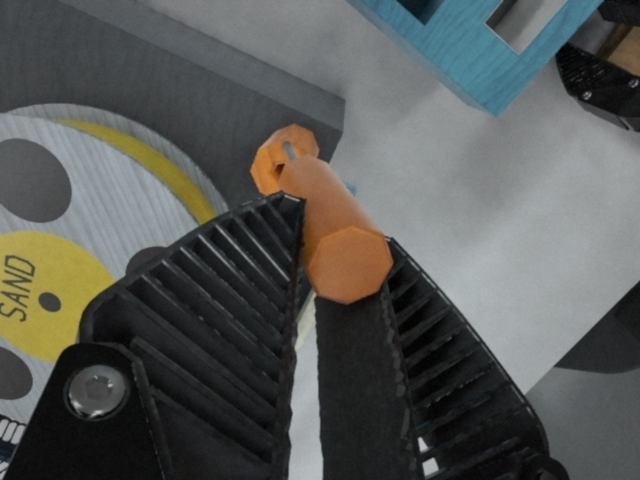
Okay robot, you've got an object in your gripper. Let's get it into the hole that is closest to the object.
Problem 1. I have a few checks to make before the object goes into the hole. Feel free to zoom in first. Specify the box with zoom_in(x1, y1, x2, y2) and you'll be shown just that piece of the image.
zoom_in(200, 60, 320, 180)
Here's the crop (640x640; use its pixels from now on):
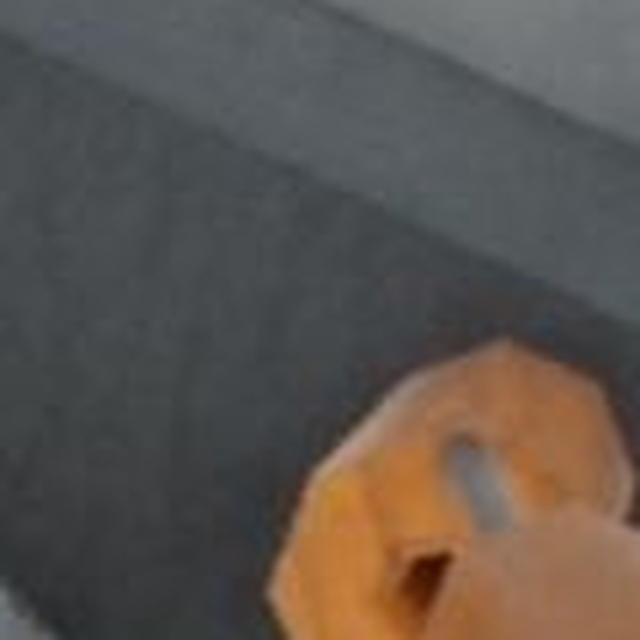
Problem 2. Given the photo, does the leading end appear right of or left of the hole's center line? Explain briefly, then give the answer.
Leading end at (459, 453), hole at (431, 597)
Gap along the axis ≈ 2.8 mm
Pushed straight in, it lands at (464, 445)
Its miss has a component of 38.2 px right
Scale that way ≈ 14.0 px/mm
Offset = 38.2 / 14.0 = 2.7 mm
Answer: Right
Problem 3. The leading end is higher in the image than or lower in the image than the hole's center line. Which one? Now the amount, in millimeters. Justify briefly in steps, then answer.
Leading end at (459, 453), hole at (431, 597)
Gap along the axis ≈ 2.8 mm
Pushed straight in, it lands at (464, 445)
Its miss has a component of 152.7 px up in the image
Scale that way ≈ 14.02 px/mm
Offset = 152.7 / 14.02 = 10.9 mm
Answer: 10.9 mm higher
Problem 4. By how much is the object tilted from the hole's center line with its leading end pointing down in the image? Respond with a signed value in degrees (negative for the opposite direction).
-1
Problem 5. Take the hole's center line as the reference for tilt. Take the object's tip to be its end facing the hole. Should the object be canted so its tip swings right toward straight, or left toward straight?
Right
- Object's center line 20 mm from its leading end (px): (494, 520)
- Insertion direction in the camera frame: [0.06, -0.39, 0.92]
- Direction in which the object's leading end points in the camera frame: [-0.18, -0.40, 0.90]
